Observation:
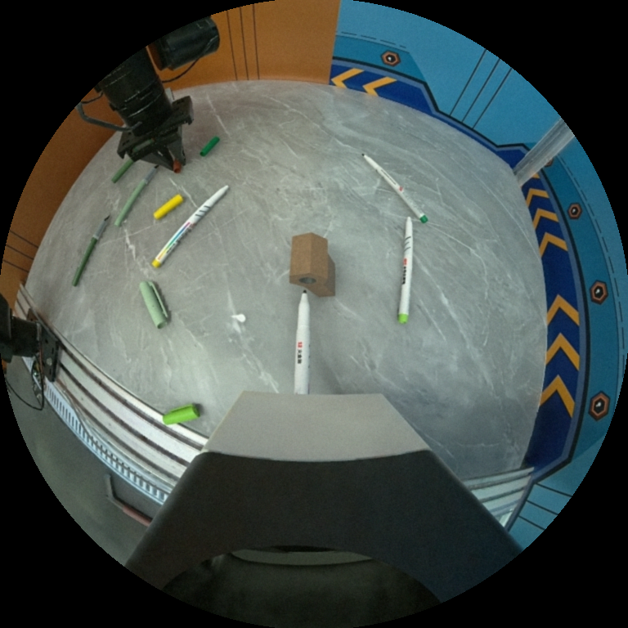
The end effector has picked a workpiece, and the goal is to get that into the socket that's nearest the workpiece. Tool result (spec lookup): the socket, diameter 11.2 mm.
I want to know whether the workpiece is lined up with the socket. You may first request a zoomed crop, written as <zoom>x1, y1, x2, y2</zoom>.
<zoom>250, 240, 350, 340</zoom>
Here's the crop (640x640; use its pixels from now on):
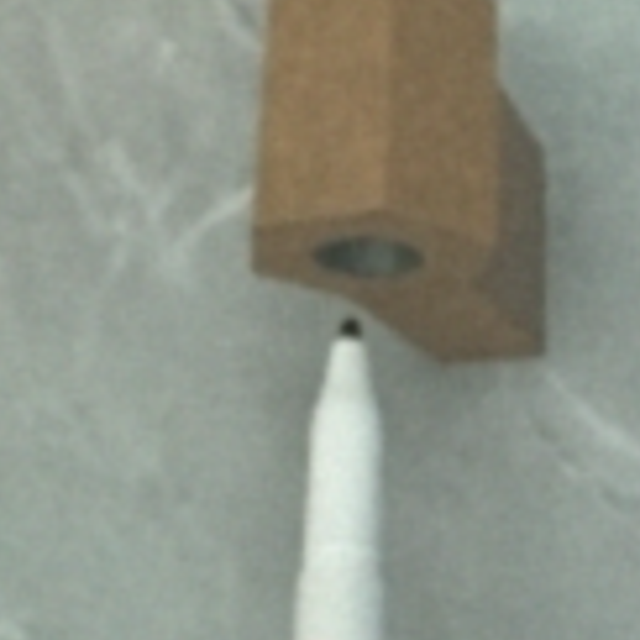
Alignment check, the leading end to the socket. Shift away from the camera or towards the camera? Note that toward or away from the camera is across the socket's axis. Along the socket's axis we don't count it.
Towards
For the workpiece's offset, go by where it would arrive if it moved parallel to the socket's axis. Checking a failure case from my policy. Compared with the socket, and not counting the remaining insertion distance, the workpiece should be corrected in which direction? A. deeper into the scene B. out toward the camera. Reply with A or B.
B
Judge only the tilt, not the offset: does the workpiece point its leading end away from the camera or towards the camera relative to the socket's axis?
Away
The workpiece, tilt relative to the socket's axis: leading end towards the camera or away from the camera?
Away
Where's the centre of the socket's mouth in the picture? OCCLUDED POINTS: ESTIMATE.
(368, 258)
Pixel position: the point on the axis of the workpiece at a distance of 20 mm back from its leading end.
(344, 470)
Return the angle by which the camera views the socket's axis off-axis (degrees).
70
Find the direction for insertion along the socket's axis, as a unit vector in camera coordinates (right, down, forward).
[0.02, -0.98, 0.20]
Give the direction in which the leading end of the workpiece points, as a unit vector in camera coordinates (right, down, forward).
[0.02, -0.92, 0.38]
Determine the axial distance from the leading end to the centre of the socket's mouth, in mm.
5
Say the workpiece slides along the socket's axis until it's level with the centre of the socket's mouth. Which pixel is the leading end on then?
(352, 281)
